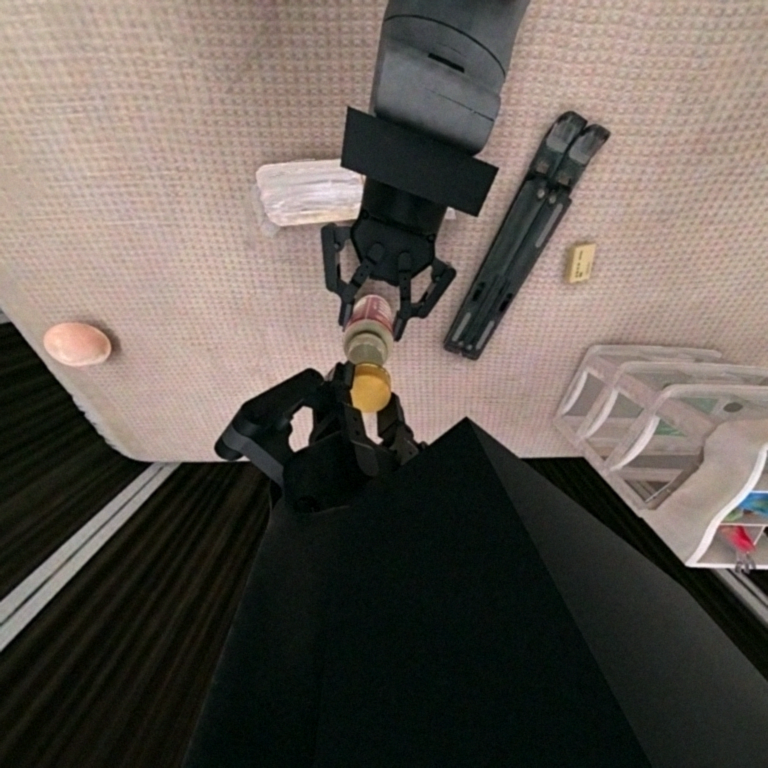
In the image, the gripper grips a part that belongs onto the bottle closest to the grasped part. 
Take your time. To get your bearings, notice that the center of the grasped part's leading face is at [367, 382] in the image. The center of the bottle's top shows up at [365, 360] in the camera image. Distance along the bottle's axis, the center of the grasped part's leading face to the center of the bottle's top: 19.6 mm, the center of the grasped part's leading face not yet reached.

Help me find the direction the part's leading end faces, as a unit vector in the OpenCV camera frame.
[0.03, -0.59, 0.80]

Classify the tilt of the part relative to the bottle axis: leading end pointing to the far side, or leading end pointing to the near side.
Near side

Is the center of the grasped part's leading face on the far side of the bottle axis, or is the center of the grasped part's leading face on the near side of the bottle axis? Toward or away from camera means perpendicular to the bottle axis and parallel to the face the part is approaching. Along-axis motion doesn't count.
Far side

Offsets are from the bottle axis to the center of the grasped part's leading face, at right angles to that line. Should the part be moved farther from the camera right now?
No

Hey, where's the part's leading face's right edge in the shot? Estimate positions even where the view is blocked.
[391, 385]

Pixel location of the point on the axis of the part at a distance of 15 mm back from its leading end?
[366, 393]

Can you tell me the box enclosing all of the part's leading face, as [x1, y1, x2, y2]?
[344, 361, 391, 400]

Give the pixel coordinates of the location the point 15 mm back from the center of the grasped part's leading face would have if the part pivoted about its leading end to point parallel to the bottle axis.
[366, 391]

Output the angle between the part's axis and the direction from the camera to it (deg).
36°

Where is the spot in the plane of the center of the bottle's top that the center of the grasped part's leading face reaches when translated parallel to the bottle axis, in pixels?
[369, 371]
